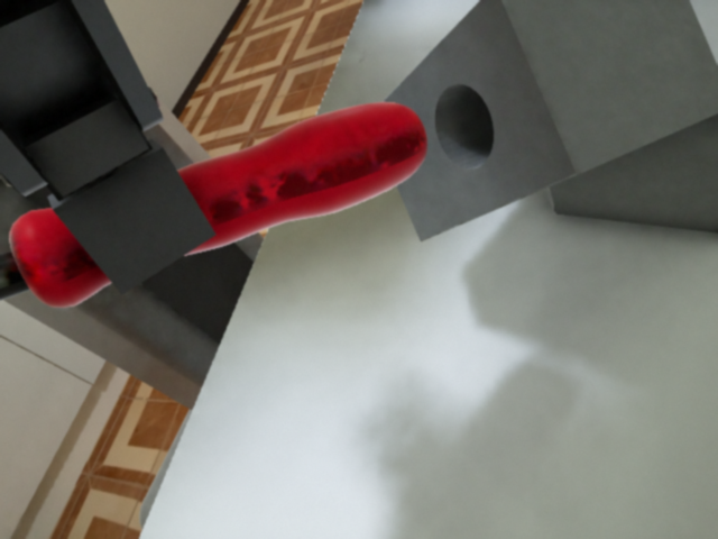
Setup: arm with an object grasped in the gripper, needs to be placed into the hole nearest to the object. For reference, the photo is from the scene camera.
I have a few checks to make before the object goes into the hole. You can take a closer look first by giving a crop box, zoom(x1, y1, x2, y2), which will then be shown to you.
zoom(200, 0, 620, 420)
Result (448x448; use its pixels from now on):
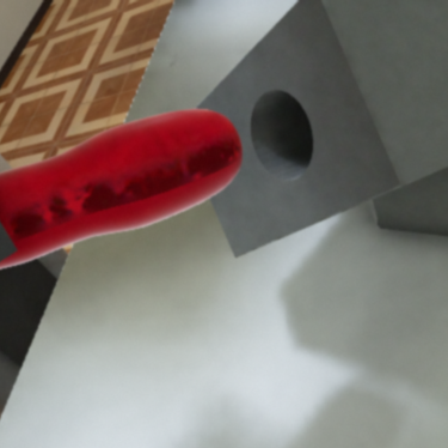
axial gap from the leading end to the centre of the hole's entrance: 15 mm
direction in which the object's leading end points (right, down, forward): [0.83, -0.37, 0.41]
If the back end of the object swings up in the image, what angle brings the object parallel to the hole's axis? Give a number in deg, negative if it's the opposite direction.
1
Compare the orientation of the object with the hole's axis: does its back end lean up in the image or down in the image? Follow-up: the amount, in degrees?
1 deg down
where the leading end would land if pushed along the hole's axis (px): (282, 125)
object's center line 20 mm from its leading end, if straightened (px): (148, 169)
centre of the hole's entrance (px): (280, 136)
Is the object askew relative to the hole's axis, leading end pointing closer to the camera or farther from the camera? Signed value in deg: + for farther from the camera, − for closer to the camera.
-1
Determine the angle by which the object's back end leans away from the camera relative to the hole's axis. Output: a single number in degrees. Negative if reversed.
1
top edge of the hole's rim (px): (267, 91)
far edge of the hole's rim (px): (253, 145)
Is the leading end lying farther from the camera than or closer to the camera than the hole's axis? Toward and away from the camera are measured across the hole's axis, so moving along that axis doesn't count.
closer
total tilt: 1 deg
